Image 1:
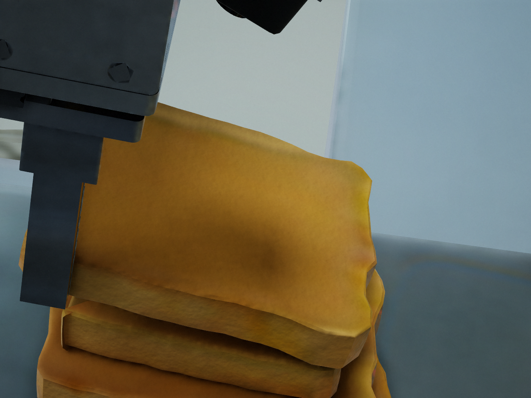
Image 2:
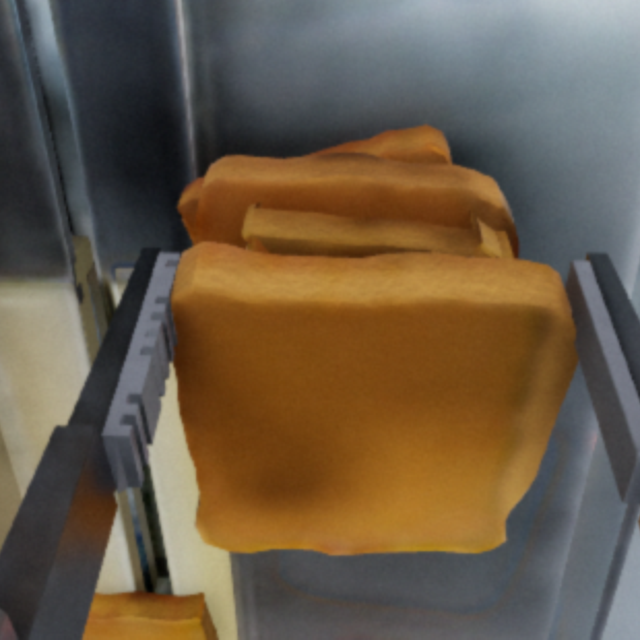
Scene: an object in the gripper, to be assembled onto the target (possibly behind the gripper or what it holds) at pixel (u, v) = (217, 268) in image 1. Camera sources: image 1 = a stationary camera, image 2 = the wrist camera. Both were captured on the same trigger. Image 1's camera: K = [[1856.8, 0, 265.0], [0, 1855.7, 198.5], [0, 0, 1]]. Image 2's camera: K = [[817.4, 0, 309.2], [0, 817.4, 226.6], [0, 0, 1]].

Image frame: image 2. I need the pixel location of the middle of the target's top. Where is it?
(366,377)

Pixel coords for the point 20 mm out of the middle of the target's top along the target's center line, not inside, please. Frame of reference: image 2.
(367,442)

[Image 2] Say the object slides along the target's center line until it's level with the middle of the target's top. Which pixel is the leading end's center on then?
(361,365)

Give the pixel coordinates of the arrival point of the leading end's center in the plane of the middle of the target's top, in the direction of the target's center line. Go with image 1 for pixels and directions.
(203,269)

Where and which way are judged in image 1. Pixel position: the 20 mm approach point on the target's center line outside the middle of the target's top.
(223,213)

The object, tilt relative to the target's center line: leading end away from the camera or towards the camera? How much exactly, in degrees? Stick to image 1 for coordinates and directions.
0°

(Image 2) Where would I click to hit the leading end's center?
(361,398)

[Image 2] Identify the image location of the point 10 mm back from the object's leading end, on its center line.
(361,437)

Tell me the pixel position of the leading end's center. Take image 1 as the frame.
(206,240)

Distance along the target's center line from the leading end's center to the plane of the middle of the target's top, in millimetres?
10.9 mm

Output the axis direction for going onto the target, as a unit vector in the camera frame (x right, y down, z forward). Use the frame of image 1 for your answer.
[-0.09, 0.77, 0.64]

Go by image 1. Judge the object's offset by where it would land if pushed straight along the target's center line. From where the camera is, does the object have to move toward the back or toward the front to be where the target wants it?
back

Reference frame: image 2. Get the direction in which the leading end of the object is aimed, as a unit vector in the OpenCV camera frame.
[0.04, -0.66, 0.75]

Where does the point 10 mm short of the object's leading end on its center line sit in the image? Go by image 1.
(215,213)

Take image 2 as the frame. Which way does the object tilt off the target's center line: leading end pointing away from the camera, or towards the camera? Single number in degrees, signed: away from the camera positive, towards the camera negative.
-9

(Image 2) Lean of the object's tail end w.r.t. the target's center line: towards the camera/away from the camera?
Away
